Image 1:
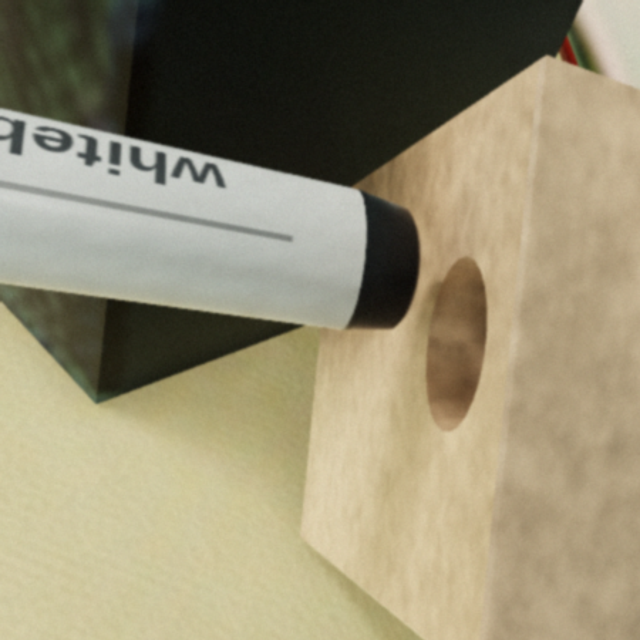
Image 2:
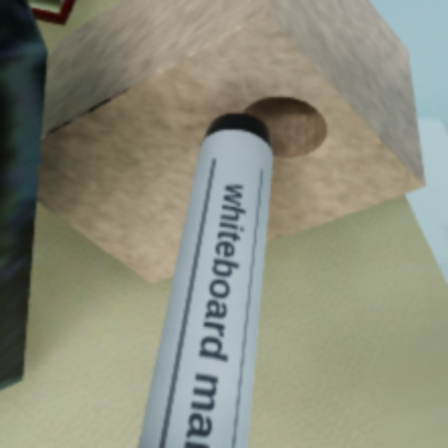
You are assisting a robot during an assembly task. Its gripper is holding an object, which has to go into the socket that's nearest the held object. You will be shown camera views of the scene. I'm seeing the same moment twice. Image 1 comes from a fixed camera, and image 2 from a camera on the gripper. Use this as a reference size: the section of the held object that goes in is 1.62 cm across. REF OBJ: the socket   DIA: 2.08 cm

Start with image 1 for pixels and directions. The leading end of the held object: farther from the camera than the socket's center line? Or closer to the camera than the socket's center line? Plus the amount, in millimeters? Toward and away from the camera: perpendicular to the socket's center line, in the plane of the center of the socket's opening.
Farther, 6.5 mm
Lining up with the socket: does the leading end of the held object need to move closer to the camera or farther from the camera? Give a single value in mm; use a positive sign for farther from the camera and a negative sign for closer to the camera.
-6.5
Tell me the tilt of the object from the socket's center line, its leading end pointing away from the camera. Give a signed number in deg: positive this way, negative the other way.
+1
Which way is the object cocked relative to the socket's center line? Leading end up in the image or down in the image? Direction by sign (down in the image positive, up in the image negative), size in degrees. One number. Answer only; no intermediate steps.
-1
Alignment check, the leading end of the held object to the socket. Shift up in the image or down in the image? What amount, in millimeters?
Down, 7.7 mm
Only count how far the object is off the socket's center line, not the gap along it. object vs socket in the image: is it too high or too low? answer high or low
high
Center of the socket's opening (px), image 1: [454, 344]
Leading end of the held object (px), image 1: [404, 270]
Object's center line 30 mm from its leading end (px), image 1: [99, 215]
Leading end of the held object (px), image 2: [239, 132]
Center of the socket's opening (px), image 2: [282, 128]
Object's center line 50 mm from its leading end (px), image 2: [205, 365]
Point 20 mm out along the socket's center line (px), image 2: [275, 200]
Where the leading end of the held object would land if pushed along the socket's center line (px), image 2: [242, 115]
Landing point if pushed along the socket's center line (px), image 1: [445, 278]
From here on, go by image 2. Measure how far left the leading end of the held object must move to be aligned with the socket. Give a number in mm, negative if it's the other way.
-9.8
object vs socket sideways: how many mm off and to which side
9.8 mm, left
